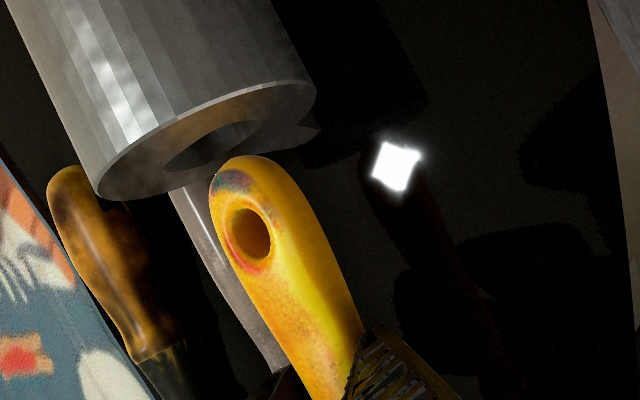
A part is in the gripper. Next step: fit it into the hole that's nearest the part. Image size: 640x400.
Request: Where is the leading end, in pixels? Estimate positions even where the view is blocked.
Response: (231,158)

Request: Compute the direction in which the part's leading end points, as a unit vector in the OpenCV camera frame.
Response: [-0.46, -0.88, 0.11]

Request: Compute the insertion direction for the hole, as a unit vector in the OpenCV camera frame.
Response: [-0.46, -0.89, 0.10]

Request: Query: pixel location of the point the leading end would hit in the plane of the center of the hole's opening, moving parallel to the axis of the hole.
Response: (225,144)

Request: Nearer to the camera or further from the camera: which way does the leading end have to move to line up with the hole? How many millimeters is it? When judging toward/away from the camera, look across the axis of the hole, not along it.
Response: 2.8 mm nearer

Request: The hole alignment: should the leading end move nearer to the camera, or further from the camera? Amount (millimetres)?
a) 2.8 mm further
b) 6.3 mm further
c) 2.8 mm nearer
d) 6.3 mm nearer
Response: c

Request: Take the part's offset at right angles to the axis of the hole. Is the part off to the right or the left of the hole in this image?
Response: The right

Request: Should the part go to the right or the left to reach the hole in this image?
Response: The left

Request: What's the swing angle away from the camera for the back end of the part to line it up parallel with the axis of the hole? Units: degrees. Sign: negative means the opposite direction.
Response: 1

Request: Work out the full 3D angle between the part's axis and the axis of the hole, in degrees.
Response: 1
